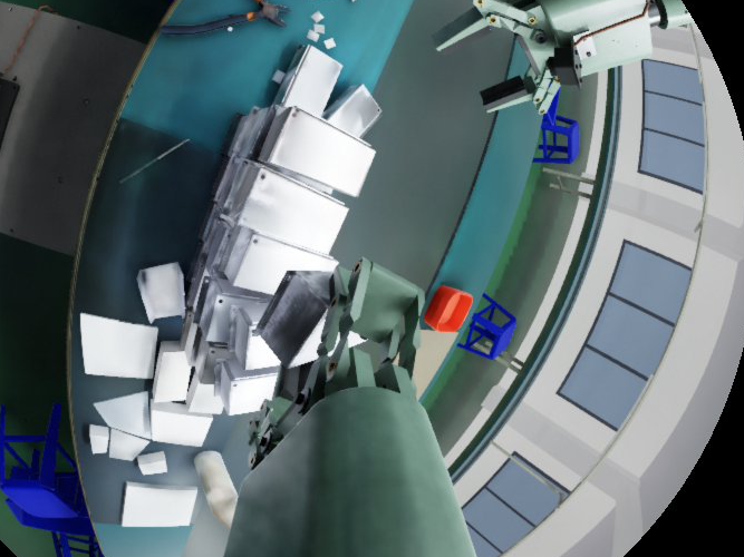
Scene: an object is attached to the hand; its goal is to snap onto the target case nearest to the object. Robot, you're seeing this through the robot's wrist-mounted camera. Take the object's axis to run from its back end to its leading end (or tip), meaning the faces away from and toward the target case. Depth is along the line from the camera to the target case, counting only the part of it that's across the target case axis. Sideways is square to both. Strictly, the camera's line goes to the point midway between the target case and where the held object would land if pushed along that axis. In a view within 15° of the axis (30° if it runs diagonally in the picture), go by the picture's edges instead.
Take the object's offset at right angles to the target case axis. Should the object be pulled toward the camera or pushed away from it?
pushed
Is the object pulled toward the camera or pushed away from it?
pulled
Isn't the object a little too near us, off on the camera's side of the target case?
Yes
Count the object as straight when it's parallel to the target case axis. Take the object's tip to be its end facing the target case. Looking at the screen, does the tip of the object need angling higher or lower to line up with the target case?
Lower
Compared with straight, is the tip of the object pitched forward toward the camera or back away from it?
The tip is pitched forward toward the camera.
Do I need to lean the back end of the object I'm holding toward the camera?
Yes.
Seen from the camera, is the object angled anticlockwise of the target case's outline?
Yes
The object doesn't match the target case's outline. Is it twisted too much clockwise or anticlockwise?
anticlockwise
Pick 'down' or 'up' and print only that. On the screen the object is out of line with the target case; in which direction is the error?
up
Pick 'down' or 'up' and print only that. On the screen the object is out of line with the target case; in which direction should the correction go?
down
